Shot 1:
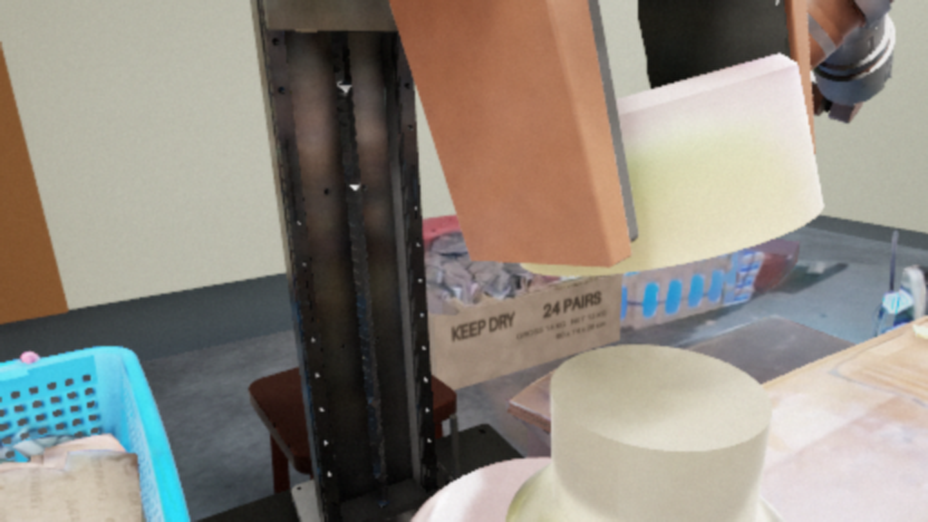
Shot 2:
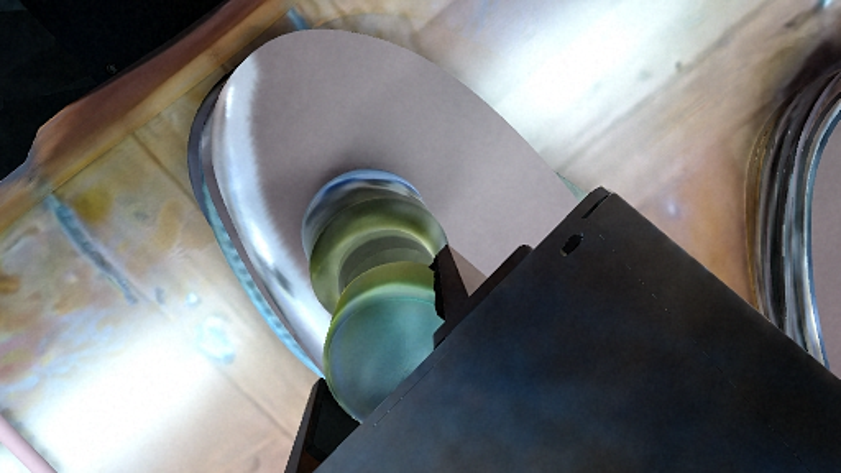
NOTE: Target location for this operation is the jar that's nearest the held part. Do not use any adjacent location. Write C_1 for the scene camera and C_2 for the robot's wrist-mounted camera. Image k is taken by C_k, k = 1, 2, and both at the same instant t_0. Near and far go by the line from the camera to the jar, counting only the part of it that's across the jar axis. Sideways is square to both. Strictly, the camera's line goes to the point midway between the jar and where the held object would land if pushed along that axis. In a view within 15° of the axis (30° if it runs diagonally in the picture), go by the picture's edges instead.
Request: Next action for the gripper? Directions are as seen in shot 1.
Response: Swing the held part's tail end 14.6° right, pivoting on its leading end. Then slide it straight on.
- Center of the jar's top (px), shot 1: (656, 388)
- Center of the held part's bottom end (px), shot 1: (657, 229)
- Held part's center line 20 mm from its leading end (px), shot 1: (632, 113)
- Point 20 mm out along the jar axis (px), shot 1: (663, 286)
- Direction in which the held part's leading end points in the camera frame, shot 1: [0.27, 0.94, 0.19]
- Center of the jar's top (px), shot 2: (395, 298)
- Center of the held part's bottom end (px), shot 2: (409, 333)
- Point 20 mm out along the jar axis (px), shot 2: (407, 324)
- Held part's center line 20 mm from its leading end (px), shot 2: (406, 363)
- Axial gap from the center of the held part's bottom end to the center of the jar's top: 29.6 mm
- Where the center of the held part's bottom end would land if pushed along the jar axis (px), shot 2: (391, 294)
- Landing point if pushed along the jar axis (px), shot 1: (646, 383)
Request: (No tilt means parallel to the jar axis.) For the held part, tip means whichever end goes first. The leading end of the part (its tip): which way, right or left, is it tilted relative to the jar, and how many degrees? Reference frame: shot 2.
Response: Right, 12.0°
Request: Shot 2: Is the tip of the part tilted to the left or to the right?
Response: The tip is tilted to the right.
